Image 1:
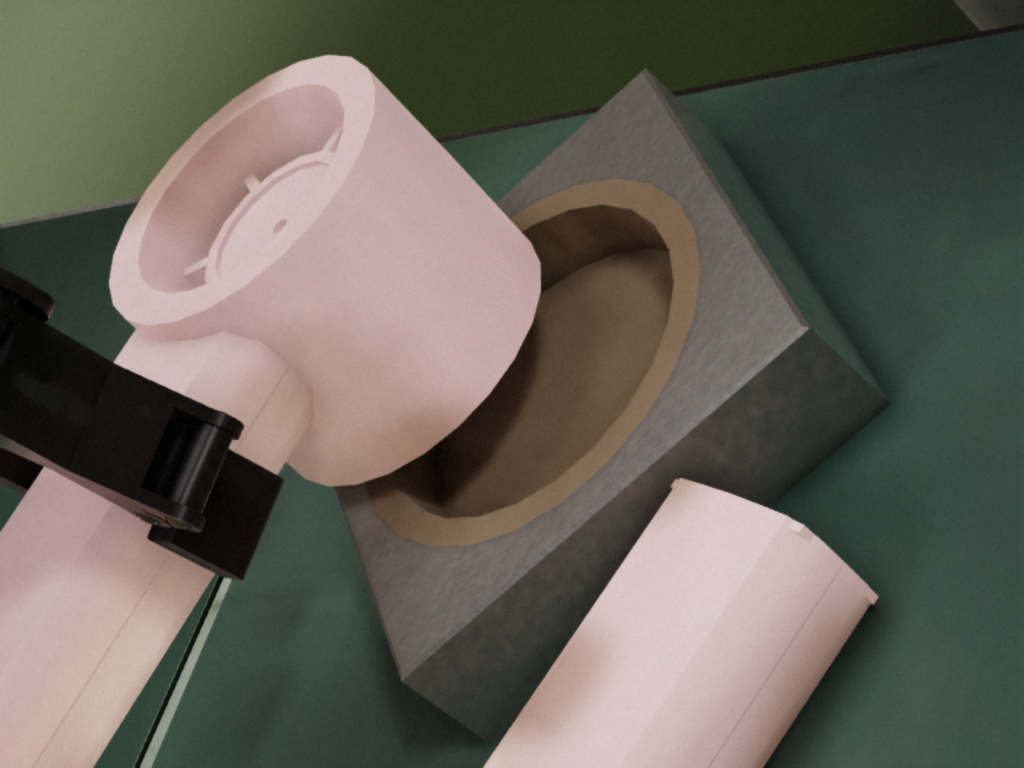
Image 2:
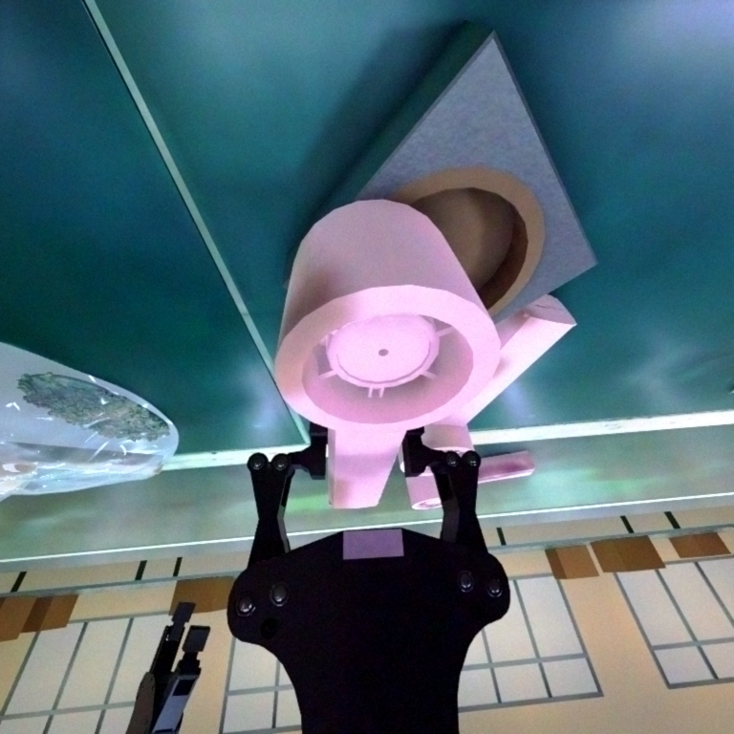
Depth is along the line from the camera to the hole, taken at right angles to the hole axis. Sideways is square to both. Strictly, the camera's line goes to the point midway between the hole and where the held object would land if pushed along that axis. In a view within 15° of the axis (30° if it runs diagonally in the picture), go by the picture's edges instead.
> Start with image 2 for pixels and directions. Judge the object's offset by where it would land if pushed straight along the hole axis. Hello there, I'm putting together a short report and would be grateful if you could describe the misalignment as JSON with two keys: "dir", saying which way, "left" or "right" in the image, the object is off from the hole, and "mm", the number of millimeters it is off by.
{"dir": "left", "mm": 26}

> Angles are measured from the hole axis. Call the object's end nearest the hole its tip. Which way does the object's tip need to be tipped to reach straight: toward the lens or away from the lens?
Toward the lens, by 4.8°.

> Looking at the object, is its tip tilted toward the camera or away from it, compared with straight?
away

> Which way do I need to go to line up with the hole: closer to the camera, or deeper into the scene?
Deeper into the scene.

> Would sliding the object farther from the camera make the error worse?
No

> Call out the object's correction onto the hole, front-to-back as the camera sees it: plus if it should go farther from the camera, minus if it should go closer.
+9 mm
